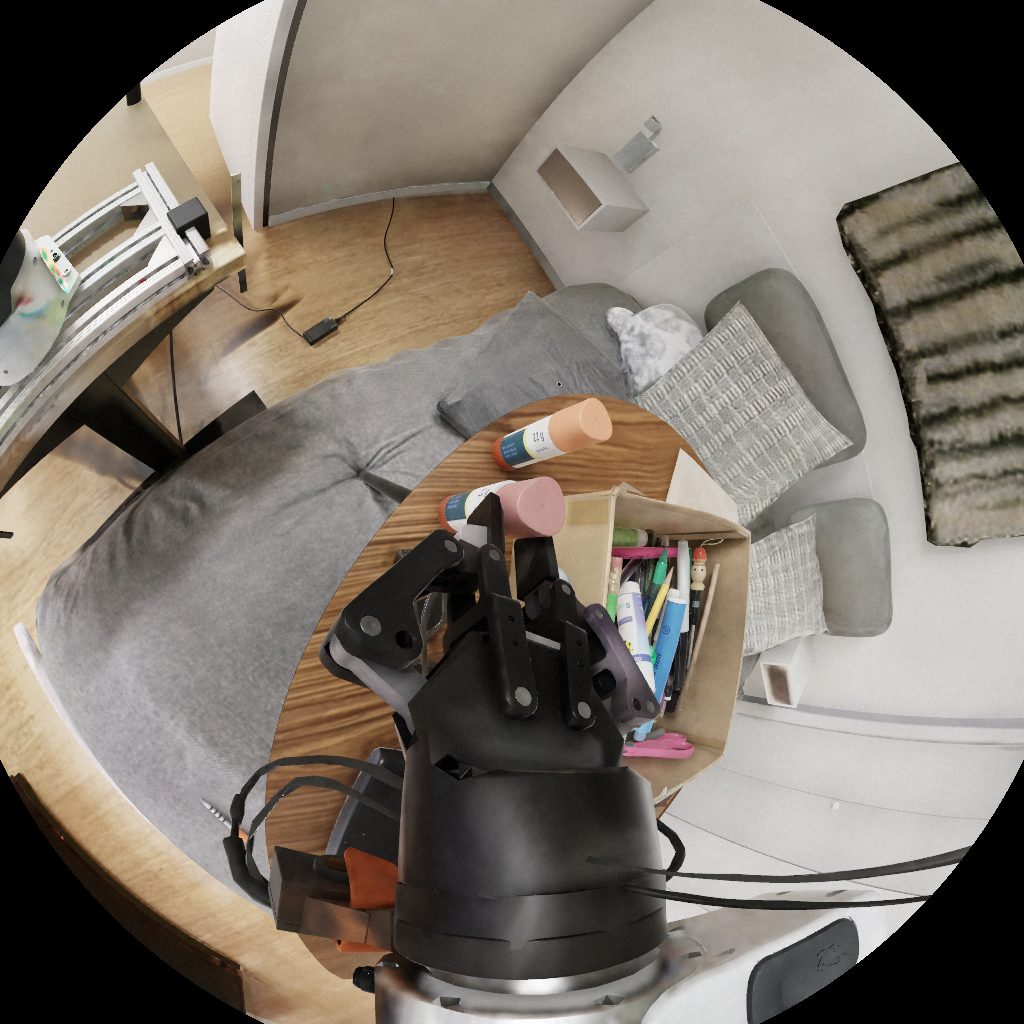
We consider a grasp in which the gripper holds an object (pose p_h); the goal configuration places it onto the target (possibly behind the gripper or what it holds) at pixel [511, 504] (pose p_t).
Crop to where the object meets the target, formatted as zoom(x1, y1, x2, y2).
zoom(450, 460, 580, 590)
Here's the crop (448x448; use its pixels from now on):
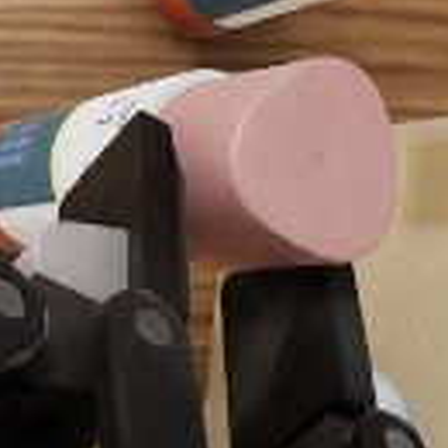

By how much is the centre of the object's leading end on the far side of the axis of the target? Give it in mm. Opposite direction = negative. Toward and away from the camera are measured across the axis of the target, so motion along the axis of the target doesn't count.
-10.6

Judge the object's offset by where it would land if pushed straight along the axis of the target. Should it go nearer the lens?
No

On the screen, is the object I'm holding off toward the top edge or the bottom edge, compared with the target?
bottom

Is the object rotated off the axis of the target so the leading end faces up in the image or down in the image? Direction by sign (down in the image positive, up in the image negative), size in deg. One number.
0

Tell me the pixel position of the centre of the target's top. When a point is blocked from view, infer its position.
[213, 153]

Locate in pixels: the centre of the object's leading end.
[224, 175]

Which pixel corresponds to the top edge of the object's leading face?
[209, 79]

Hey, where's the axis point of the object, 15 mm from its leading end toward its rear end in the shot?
[283, 166]

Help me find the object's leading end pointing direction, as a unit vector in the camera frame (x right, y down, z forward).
[-0.52, 0.08, 0.85]

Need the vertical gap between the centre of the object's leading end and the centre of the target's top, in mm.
18.9

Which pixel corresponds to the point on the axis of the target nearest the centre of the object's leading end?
[280, 142]

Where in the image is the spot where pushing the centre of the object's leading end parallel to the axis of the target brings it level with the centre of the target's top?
[159, 184]
